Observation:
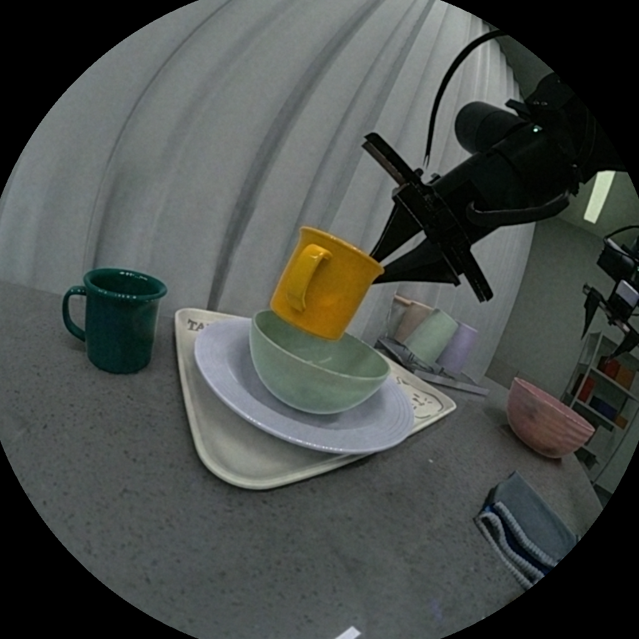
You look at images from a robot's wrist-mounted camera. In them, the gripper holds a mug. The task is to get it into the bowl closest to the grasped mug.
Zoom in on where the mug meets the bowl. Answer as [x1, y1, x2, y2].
[120, 140, 490, 510]
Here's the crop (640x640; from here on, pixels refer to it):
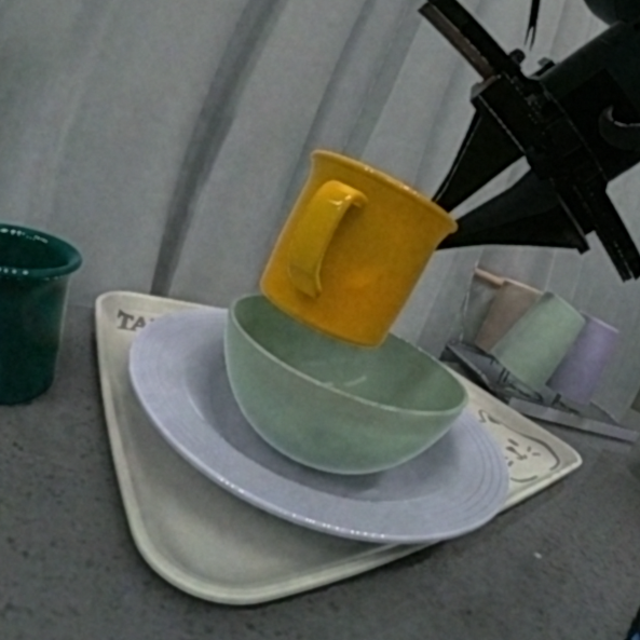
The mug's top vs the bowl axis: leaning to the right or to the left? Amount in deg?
6 degrees right
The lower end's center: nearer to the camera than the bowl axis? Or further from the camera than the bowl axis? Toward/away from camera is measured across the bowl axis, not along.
nearer
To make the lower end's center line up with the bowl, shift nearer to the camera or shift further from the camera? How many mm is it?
11 mm further
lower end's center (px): (320, 314)
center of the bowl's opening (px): (352, 344)
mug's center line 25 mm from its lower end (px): (342, 270)
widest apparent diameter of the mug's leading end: 134 px
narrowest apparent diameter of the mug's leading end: 29 px
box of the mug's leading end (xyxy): [259, 283, 379, 349]
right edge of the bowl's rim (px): (462, 387)
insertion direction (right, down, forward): [-0.36, 0.91, 0.20]
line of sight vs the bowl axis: 74 degrees
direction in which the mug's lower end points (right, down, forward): [-0.46, 0.87, 0.18]
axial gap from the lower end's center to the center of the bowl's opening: 12 mm
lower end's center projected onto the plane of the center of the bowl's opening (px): (312, 334)
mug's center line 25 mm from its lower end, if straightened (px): (338, 268)
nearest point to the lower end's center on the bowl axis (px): (360, 325)
